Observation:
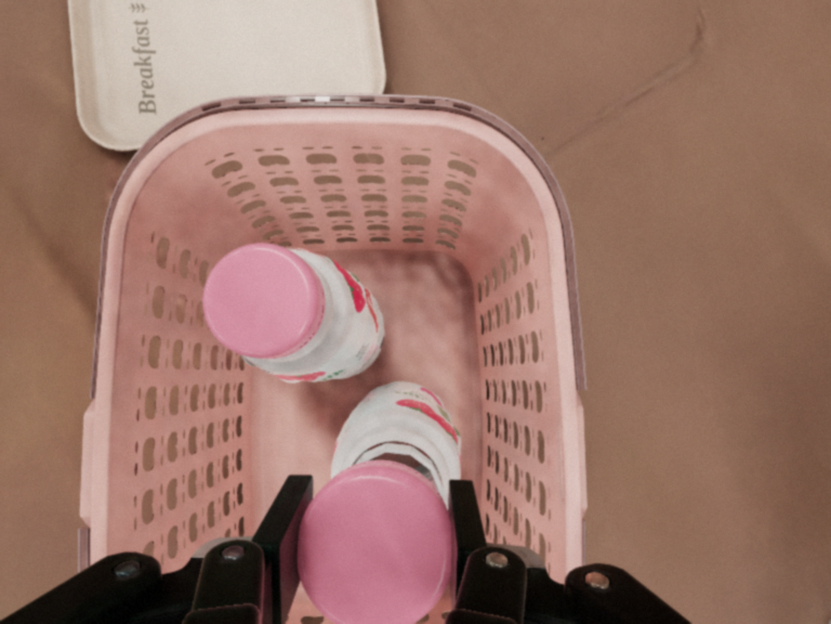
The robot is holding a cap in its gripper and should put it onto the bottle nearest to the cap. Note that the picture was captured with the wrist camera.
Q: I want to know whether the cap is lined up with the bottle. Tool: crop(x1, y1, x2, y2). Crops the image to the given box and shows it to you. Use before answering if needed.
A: crop(230, 324, 530, 624)
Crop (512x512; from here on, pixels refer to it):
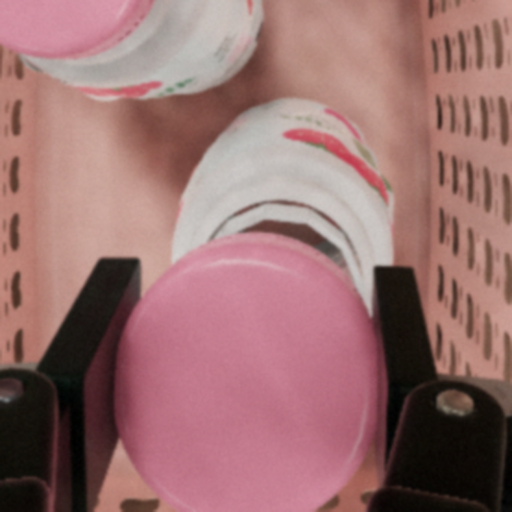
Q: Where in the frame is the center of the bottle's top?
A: [277, 302]
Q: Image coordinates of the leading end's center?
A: [253, 361]
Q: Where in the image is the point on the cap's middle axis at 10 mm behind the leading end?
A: [249, 376]
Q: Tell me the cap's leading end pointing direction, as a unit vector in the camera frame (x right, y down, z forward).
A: [-0.01, 0.17, 0.99]
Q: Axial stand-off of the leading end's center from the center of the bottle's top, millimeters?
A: Unclear when looking along the axis: about 23 to 44 mm. A side view would settle it.
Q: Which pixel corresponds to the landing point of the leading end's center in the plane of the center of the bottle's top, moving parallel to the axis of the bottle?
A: [263, 310]
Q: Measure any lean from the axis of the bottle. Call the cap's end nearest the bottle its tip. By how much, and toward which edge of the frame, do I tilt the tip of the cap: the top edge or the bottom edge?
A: 4.4° toward the top edge
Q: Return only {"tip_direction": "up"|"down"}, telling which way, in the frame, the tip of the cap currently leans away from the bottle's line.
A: {"tip_direction": "down"}
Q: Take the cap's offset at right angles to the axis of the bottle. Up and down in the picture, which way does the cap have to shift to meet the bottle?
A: Up
